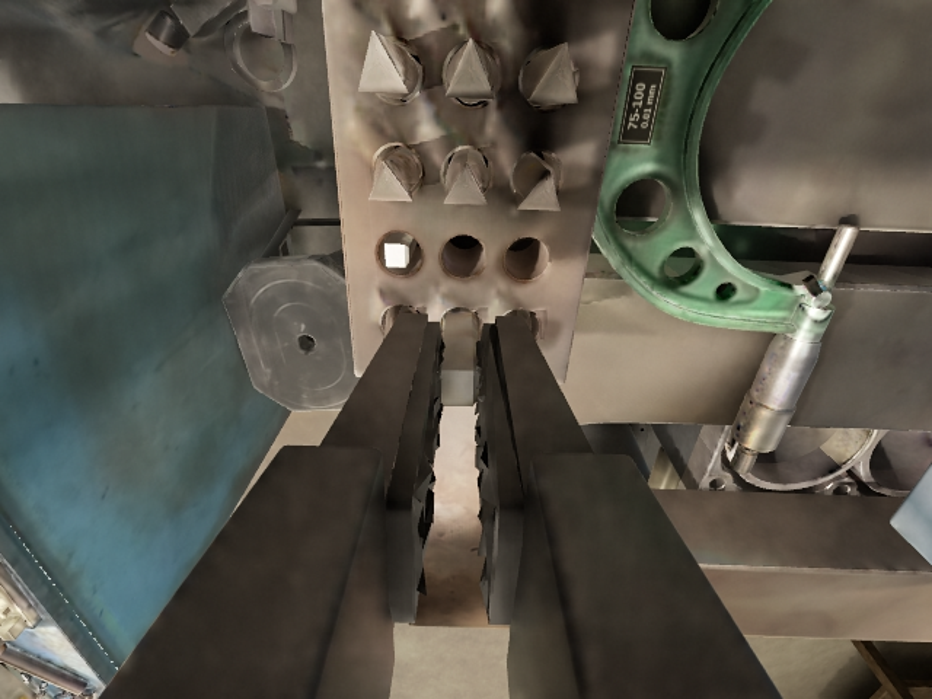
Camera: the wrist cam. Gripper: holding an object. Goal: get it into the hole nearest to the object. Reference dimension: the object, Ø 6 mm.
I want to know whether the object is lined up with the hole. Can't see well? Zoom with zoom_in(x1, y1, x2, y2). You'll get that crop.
zoom_in(330, 180, 580, 430)
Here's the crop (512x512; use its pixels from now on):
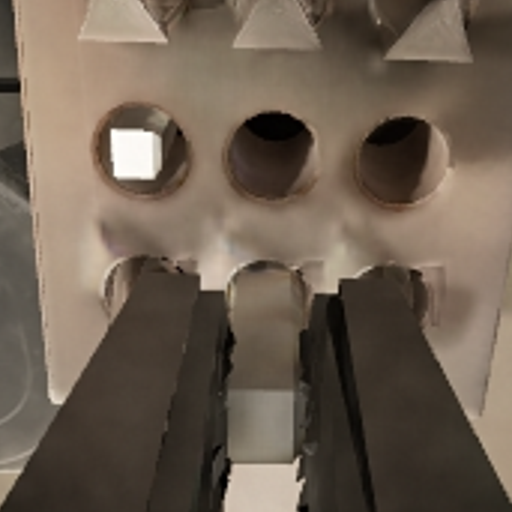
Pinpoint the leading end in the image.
(269, 296)
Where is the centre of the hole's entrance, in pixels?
(272, 158)
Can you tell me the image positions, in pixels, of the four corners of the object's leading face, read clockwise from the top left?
(238, 267), (300, 268), (299, 325), (239, 324)
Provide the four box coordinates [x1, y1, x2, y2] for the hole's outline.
[227, 111, 318, 202]
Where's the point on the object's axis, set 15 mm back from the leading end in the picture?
(267, 360)
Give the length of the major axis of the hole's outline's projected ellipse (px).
93
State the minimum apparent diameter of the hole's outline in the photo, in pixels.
90
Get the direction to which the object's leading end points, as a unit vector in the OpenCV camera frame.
[0.00, -0.40, 0.91]
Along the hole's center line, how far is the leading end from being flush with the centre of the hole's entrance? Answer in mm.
33.2 mm
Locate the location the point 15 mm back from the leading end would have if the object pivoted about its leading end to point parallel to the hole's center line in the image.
(266, 373)
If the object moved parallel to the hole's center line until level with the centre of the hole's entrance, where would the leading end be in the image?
(273, 187)
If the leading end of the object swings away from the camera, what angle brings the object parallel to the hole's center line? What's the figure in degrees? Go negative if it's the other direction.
-5
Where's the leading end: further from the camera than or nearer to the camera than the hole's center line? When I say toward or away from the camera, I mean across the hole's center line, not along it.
Further
